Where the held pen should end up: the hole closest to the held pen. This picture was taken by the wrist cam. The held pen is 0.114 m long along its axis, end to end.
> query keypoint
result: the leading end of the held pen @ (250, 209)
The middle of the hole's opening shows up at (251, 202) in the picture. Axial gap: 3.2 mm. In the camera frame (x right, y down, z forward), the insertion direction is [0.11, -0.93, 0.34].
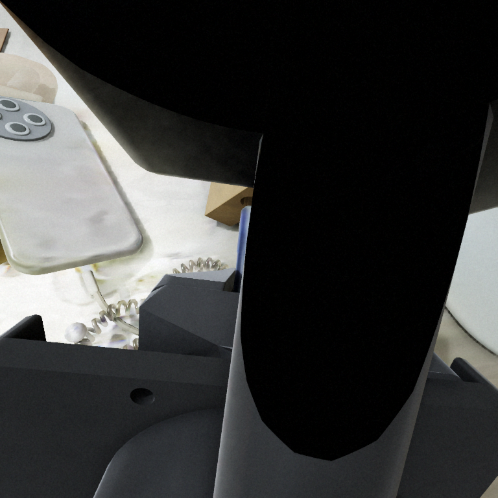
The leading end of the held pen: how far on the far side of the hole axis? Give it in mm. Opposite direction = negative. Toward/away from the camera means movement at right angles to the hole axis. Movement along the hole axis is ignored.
4.2
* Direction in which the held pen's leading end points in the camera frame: [0.08, -0.89, 0.45]
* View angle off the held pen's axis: 54°
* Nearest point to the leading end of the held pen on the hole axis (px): (250, 206)
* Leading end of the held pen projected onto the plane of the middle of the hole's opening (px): (250, 205)
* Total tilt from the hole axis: 7°
